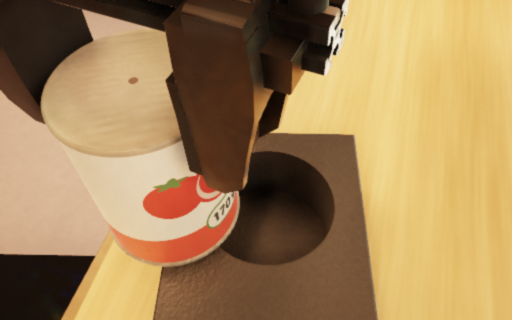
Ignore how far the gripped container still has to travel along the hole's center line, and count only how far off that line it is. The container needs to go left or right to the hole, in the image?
Right
